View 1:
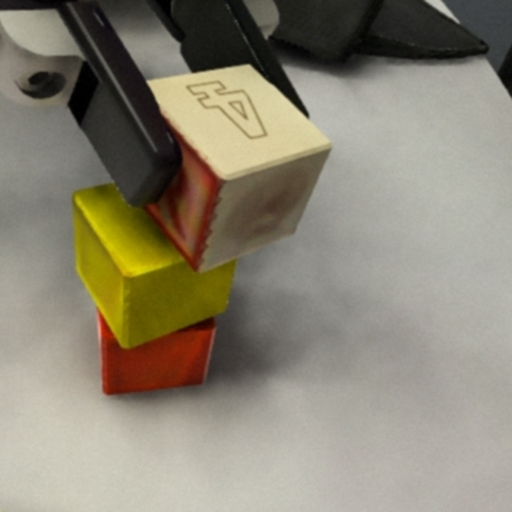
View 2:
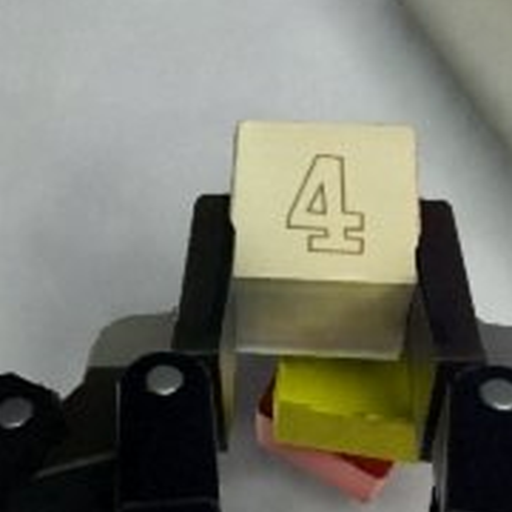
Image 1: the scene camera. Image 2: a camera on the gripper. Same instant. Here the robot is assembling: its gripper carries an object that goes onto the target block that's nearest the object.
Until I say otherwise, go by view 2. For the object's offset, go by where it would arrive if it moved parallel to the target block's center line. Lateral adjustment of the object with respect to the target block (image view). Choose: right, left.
Right

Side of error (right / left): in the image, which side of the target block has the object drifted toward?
Left

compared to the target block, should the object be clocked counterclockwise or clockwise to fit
clockwise

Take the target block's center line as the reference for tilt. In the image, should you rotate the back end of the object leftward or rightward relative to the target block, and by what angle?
Rightward, 2°

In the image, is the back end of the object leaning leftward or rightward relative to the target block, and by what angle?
Leftward, 2°

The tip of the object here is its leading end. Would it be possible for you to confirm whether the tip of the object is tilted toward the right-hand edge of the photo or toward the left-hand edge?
It is tilted toward the right-hand edge.

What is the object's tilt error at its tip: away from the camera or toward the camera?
The tip is off by 5° toward the camera.

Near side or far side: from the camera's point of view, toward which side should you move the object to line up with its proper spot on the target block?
Near side

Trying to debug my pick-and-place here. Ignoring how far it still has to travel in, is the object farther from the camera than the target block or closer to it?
Farther
